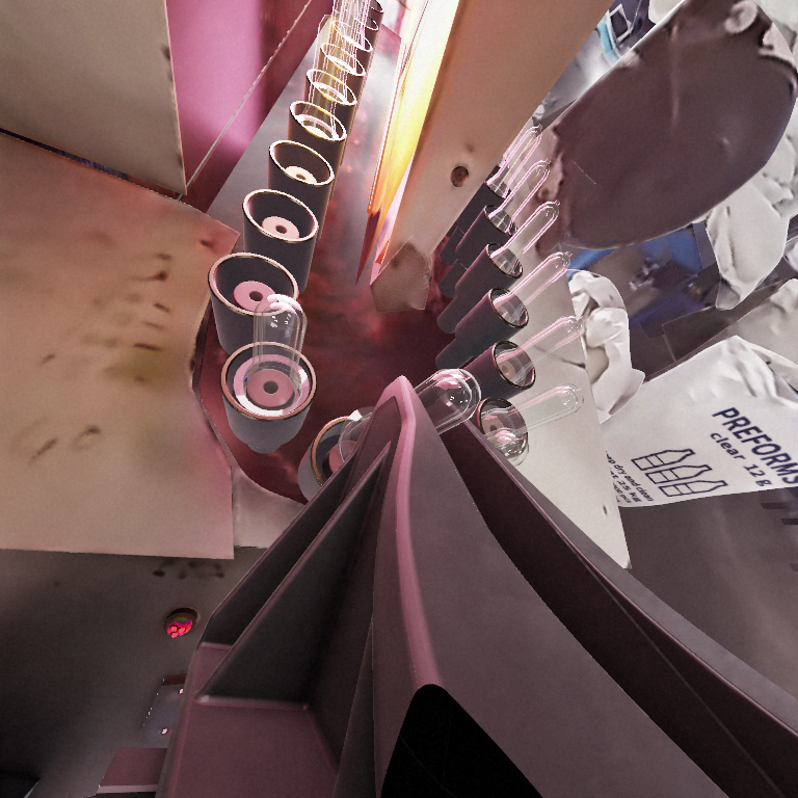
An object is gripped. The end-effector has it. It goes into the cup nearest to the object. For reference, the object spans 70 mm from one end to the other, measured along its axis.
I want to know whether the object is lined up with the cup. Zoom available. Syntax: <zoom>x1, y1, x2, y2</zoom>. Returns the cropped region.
<zoom>240, 300, 480, 540</zoom>
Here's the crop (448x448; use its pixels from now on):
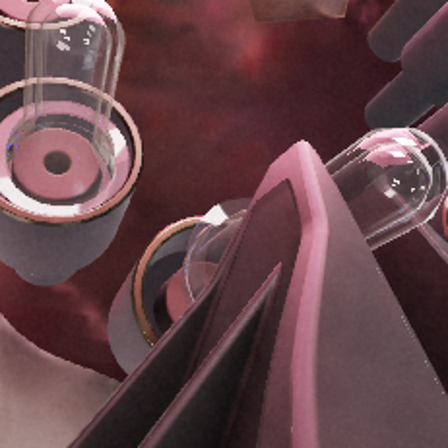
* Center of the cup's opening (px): [215, 290]
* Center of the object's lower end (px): [231, 280]
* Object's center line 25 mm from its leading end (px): [281, 249]
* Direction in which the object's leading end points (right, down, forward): [-0.50, 0.40, 0.77]
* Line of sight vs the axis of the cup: 21°
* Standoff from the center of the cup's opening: 4.4 mm
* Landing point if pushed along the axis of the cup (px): [226, 285]
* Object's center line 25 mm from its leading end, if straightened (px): [271, 250]
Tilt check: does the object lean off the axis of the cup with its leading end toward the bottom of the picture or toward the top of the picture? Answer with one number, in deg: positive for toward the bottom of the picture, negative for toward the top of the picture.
+1
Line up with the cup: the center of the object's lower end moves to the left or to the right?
Left
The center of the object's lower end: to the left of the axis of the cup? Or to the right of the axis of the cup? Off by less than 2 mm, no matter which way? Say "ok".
Right
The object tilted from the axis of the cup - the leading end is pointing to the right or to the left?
Left
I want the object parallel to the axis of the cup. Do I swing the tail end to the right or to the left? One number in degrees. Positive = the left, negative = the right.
+5
